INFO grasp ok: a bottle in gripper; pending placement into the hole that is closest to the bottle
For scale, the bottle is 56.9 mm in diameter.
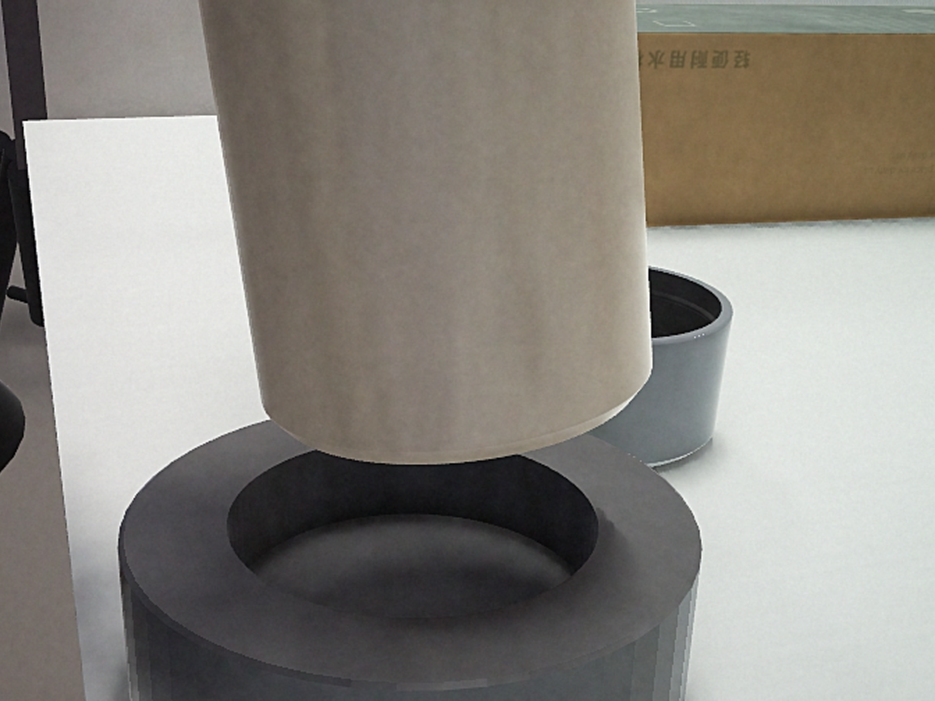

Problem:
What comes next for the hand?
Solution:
Tilt the bottle's tail end 7° right and 3° closer to the camera, pivoting on its lower end. Move the bottle 6.2 mm left and 4.7 mm farther from the camera. Then push it straight in.
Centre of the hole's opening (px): (414, 516)
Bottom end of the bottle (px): (458, 392)
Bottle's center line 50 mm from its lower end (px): (423, 45)
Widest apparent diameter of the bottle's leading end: 373 px
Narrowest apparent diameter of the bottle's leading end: 132 px
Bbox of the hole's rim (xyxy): [226, 437, 598, 617]
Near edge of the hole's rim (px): (409, 617)
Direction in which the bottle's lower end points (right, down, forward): [0.08, 0.93, 0.36]
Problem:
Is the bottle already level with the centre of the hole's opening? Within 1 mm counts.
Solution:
No
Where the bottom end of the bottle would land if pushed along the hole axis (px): (454, 532)
